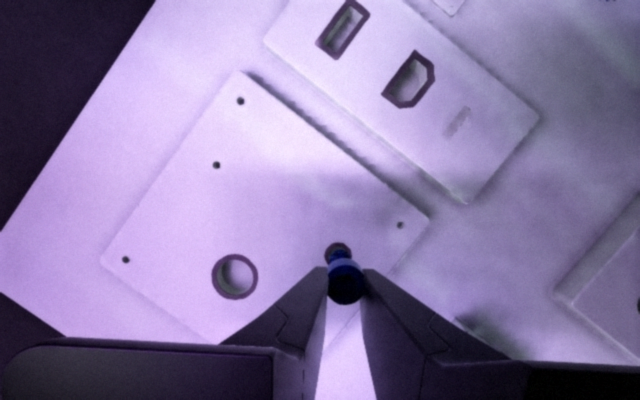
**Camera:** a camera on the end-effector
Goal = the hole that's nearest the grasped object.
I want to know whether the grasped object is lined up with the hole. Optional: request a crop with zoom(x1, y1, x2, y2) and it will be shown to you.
zoom(280, 190, 380, 290)
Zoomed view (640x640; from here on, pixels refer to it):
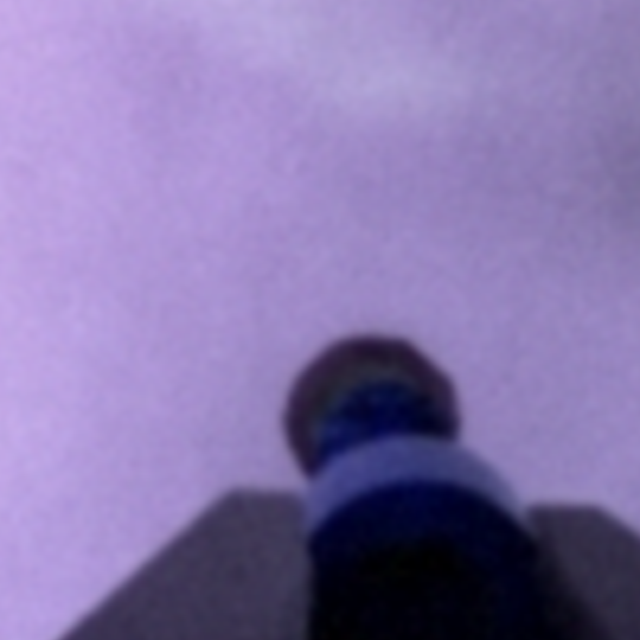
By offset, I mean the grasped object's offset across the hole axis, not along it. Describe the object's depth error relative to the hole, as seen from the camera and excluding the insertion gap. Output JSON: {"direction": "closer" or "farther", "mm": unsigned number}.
{"direction": "closer", "mm": 4.7}
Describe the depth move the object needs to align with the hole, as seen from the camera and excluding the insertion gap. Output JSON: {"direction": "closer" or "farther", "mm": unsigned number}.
{"direction": "farther", "mm": 4.7}
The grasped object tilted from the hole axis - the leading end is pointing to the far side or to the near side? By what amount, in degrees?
0.8° to the far side
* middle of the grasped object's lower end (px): (386, 443)
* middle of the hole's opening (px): (372, 423)
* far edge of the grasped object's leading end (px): (399, 508)
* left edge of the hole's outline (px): (312, 435)
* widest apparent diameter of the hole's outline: 122 px
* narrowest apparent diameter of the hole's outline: 118 px
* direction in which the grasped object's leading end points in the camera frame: [0.01, -0.10, 0.99]
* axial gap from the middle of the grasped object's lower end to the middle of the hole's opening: 20.3 mm
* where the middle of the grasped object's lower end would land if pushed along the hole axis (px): (367, 359)
